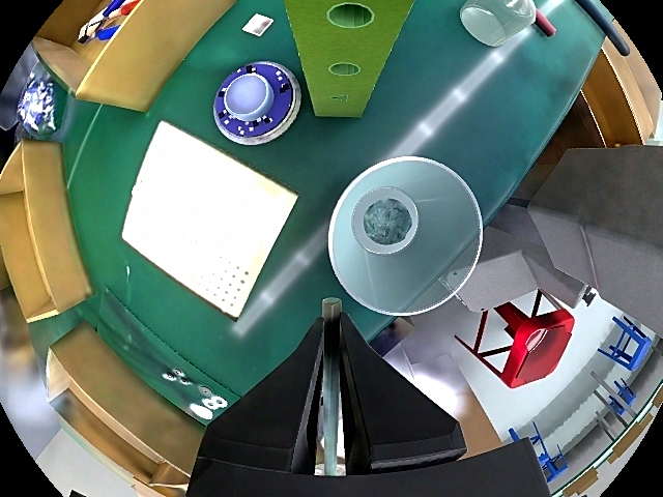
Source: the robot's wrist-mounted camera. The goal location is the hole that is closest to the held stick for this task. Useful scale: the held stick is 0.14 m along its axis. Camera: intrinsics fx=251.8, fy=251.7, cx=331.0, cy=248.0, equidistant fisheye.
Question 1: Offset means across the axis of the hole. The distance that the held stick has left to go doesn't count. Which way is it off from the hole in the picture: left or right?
Left

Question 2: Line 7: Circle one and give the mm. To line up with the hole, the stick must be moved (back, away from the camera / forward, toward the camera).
Forward, toward the camera, 5.0 mm

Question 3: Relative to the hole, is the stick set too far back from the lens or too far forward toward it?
Too far back from the lens, 5.0 mm.

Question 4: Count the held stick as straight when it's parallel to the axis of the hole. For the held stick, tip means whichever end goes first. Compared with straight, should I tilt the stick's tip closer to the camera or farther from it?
Closer to the camera.

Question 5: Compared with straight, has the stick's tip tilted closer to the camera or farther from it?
Farther from the camera.
